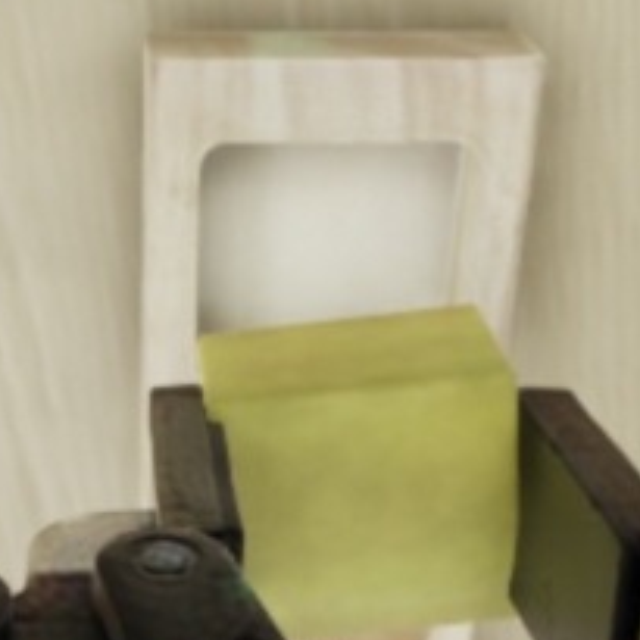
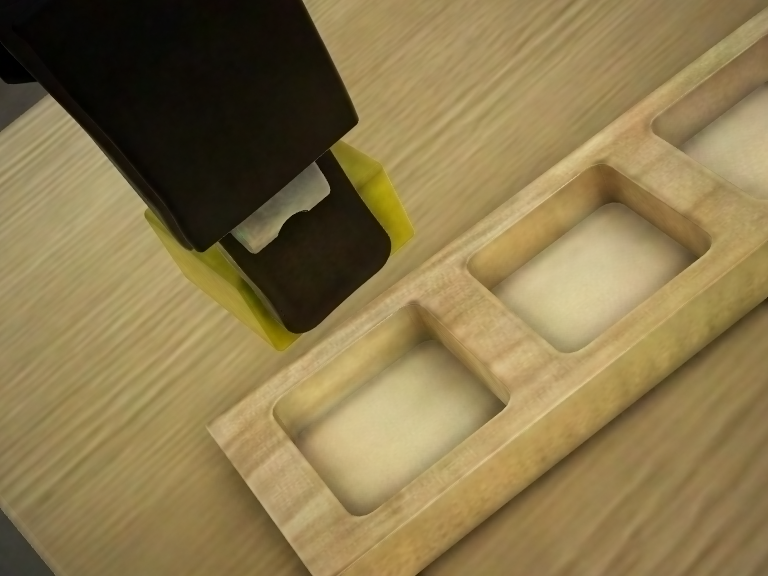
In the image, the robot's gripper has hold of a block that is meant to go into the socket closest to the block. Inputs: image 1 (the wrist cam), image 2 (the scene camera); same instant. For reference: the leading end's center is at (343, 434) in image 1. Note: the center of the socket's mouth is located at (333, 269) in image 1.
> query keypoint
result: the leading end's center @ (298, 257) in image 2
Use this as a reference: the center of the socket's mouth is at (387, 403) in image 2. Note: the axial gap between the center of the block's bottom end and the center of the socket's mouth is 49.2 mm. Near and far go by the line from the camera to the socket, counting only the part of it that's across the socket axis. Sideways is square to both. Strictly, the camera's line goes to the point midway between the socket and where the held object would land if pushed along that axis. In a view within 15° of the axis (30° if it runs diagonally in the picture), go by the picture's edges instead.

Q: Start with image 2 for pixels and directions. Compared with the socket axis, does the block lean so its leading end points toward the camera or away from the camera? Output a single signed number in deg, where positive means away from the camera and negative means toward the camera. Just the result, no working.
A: 1
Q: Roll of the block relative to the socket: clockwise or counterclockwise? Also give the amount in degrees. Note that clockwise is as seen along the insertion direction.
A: Counterclockwise, 8 degrees
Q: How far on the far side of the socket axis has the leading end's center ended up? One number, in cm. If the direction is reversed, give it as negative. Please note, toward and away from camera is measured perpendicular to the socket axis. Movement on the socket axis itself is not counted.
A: -0.75
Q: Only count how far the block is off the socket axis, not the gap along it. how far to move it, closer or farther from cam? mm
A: farther, 7.5 mm
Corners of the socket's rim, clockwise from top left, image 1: (200, 143), (486, 141), (456, 386), (190, 387)
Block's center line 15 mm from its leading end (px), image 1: (366, 507)
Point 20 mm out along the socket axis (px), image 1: (359, 330)
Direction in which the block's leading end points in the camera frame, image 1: [0.02, -0.42, 0.91]
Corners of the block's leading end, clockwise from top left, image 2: (185, 278), (313, 169), (419, 235), (282, 356)
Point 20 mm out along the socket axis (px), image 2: (349, 339)
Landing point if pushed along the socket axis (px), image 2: (400, 427)
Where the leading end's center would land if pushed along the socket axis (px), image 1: (283, 261)
